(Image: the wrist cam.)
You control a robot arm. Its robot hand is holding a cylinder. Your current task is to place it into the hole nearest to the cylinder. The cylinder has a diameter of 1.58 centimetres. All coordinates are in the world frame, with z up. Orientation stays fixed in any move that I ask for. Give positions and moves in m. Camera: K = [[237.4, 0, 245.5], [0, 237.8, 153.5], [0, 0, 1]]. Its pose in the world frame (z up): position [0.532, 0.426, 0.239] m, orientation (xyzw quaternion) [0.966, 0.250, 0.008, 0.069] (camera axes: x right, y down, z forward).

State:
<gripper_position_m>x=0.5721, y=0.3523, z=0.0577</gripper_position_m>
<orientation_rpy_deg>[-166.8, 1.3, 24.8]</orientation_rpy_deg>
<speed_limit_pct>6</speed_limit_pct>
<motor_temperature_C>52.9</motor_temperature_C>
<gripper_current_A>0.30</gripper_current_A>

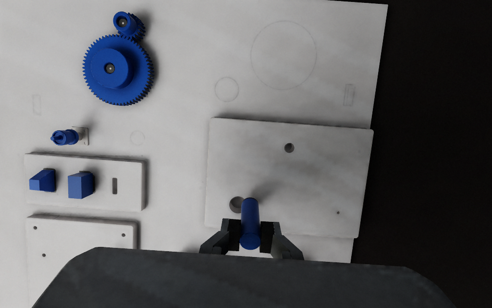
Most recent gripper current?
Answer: 0.30 A

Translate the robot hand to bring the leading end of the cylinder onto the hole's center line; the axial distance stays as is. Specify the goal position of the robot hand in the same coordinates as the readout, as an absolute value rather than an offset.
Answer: x=0.5638, y=0.3437, z=0.0577
